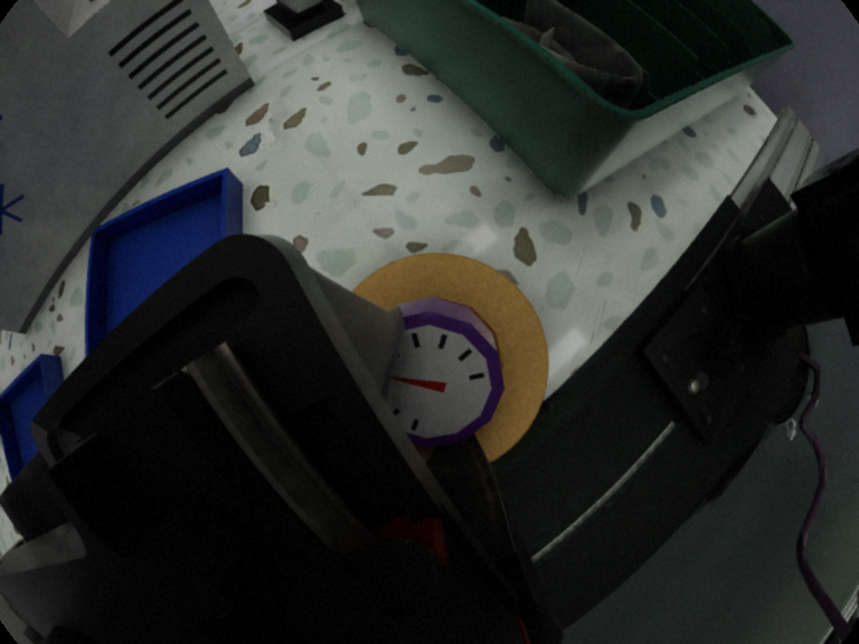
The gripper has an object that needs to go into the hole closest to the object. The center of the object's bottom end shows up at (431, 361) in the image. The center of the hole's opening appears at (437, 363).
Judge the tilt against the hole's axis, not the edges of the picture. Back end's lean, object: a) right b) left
b

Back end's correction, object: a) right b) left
a

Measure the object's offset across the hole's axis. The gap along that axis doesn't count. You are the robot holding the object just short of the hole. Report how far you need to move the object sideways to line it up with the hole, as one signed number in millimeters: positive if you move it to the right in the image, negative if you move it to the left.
+2.3 mm

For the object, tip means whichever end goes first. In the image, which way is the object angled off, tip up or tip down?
Tip up

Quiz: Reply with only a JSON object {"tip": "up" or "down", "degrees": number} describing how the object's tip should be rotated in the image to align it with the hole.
{"tip": "down", "degrees": 25}

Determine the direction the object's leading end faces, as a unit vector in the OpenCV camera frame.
[0.06, -0.28, 0.96]

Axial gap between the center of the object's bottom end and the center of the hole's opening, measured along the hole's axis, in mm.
Unclear from nearly end-on: probably 10 to 26 mm. A look from the side would help.

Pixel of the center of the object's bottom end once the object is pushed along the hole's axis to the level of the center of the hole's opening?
(431, 362)
